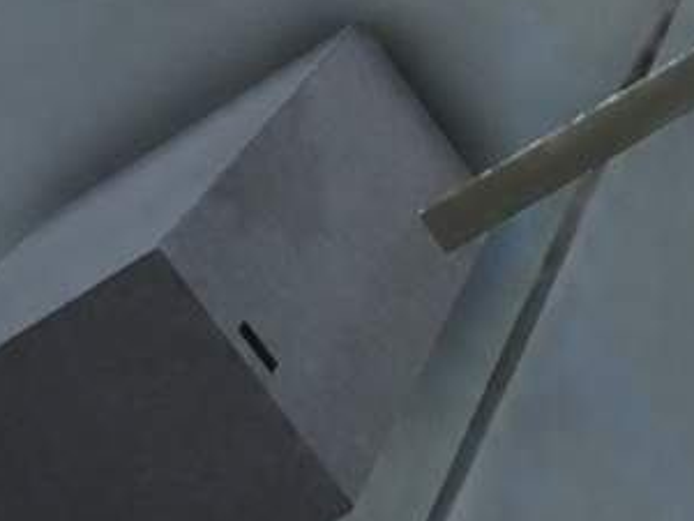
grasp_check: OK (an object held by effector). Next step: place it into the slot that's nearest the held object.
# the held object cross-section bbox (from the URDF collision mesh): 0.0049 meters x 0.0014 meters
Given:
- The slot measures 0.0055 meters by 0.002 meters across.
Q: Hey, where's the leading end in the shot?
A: [433, 232]

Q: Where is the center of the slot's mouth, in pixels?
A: [258, 347]

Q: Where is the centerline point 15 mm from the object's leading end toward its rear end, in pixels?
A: [567, 153]

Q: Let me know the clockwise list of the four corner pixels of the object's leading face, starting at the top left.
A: [420, 209], [449, 249], [446, 255], [418, 214]

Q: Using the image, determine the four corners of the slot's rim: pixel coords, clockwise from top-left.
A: [244, 319], [278, 364], [271, 374], [237, 329]

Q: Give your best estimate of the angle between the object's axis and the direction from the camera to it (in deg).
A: 67.8

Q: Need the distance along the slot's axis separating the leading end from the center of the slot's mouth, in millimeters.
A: 19.7

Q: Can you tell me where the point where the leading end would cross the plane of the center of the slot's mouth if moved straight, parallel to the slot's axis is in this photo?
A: [264, 336]

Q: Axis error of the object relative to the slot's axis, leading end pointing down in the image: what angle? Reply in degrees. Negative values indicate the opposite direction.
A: -1.1

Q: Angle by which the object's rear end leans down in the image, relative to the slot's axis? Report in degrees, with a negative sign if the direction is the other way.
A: +1.1

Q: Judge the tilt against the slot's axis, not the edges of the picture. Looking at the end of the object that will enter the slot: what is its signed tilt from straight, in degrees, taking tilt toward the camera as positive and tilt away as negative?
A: 1.5°

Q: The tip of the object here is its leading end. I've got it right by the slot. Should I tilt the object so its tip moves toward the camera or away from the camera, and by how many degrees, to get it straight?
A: Tip away from the camera, 1.5°

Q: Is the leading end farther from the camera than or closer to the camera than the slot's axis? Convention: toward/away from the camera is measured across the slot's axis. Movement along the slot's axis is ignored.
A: Farther

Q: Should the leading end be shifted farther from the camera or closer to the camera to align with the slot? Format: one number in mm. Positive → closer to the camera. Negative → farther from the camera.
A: +1.9
